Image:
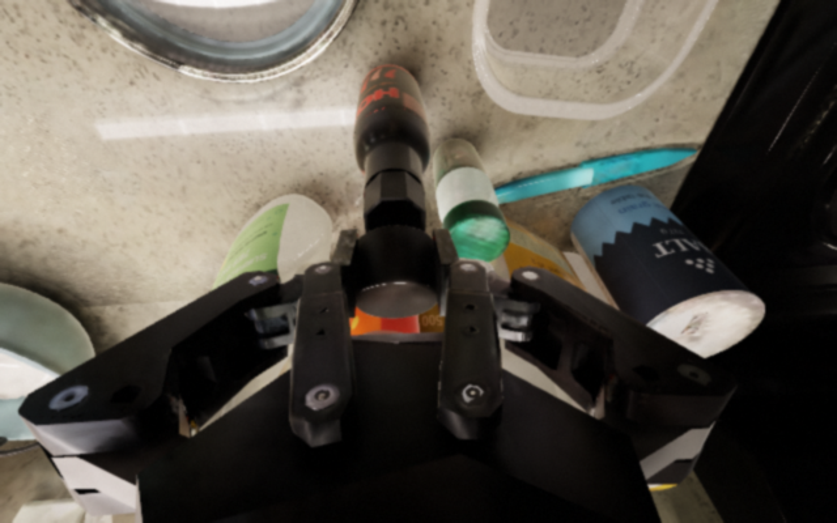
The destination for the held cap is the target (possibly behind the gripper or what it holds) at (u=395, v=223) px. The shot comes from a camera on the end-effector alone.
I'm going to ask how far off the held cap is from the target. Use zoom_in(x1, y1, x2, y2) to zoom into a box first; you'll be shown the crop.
zoom_in(300, 170, 470, 340)
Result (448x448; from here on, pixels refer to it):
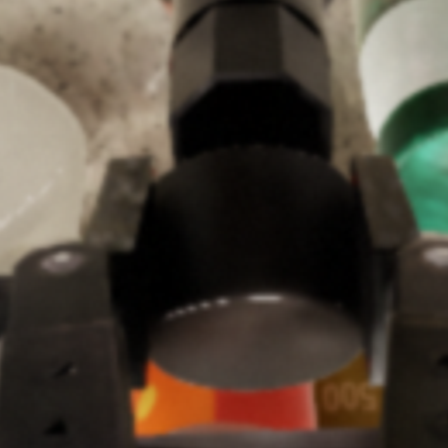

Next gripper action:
Tilt the held cap's rear end 15 degrees toward the camera, pivoting on its leading end. Move the held cap 5.4 mm toward the camera. Then guide it straight on.
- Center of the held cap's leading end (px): (251, 208)
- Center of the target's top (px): (252, 141)
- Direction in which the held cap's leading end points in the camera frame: [-0.05, -0.84, 0.53]
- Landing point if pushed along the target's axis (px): (250, 166)
